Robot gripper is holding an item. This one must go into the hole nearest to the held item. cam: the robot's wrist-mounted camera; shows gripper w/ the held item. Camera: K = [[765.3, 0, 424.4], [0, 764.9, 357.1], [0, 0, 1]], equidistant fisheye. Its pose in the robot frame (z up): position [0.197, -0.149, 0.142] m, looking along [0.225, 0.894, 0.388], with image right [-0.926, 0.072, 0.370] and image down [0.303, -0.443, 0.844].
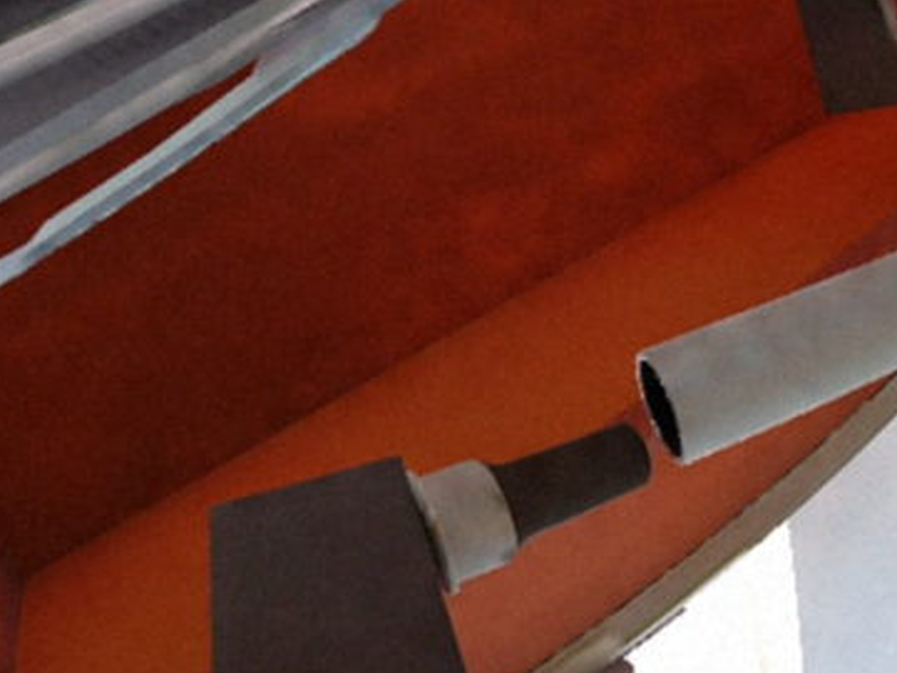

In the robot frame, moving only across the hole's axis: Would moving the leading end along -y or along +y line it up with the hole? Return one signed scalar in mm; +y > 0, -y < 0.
2.3
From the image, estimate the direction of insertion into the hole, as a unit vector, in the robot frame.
[-0.98, 0.18, 0.03]
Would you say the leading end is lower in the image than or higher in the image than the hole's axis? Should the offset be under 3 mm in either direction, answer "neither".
Lower
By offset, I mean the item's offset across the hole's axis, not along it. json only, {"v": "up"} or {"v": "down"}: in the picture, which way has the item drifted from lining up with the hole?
{"v": "down"}
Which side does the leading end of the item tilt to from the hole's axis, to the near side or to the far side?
Far side
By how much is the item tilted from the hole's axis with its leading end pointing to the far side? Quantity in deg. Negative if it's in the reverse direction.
14
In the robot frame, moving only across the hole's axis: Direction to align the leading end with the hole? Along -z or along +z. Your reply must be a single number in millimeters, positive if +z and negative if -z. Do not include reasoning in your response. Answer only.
-3.1
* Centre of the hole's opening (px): (659, 408)
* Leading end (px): (636, 452)
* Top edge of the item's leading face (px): (623, 420)
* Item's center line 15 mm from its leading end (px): (525, 497)
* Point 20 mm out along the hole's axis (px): (508, 468)
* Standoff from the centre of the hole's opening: 4.8 mm
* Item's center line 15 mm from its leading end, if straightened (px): (521, 497)
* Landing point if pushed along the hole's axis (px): (671, 438)
